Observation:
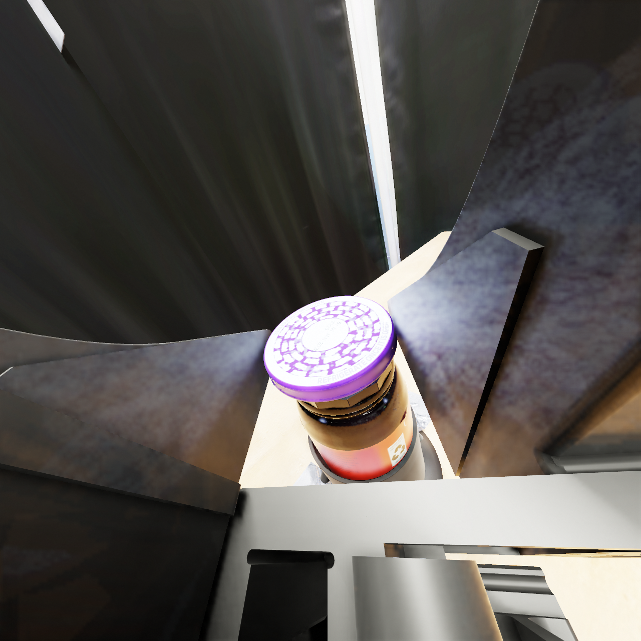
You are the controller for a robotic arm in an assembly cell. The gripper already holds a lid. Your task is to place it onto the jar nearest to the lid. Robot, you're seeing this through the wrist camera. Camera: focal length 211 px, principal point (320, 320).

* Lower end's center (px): (328, 343)
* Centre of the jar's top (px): (335, 354)
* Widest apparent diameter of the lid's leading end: 134 px
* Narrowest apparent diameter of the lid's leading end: 90 px
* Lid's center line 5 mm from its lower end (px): (326, 336)
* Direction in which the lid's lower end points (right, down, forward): [0.30, 0.77, 0.56]
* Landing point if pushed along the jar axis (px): (335, 361)
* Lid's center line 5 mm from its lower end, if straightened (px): (326, 336)
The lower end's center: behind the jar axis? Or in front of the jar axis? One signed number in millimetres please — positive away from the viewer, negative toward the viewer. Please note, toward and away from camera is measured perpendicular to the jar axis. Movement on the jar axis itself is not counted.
-5.2
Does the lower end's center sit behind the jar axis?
No
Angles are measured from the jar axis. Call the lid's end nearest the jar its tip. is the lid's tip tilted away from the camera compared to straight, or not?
yes
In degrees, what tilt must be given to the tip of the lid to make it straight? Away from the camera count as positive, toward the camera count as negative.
-3°
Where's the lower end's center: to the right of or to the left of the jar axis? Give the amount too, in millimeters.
Left, 1.4 mm
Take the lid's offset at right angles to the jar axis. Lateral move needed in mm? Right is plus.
1.4 mm
